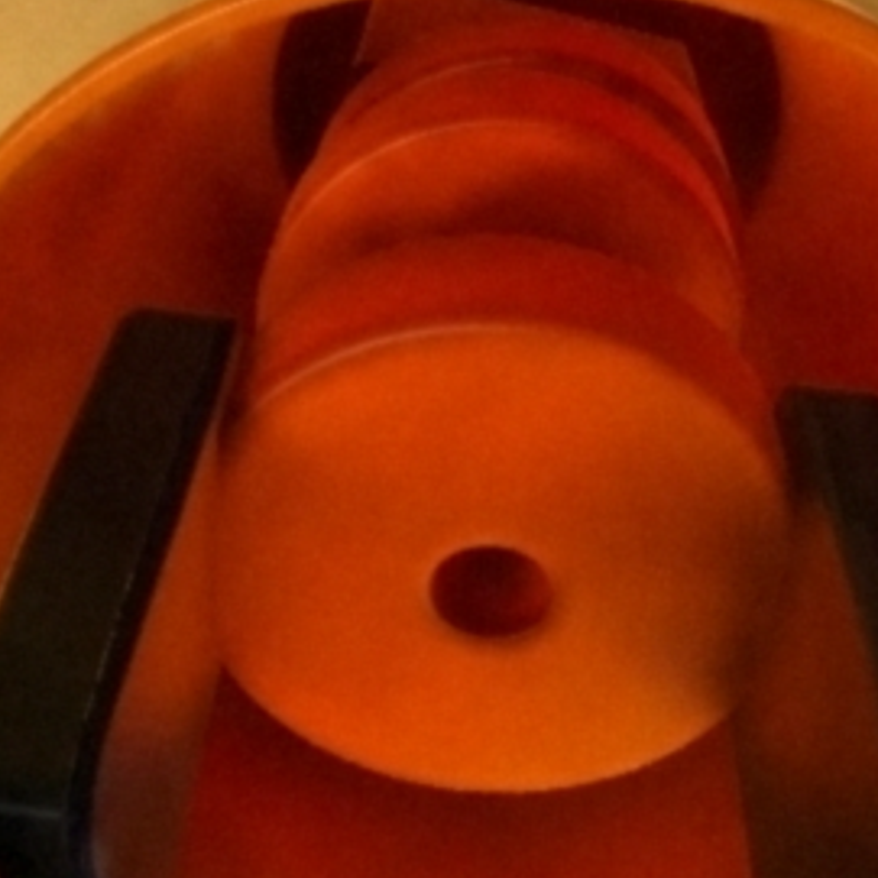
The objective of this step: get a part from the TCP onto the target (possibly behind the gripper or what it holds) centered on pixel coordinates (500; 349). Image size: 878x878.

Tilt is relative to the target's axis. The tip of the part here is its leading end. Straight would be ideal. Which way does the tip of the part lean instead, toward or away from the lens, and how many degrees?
Toward the lens, 2°
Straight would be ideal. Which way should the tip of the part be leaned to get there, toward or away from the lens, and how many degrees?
Away from the lens, 2°
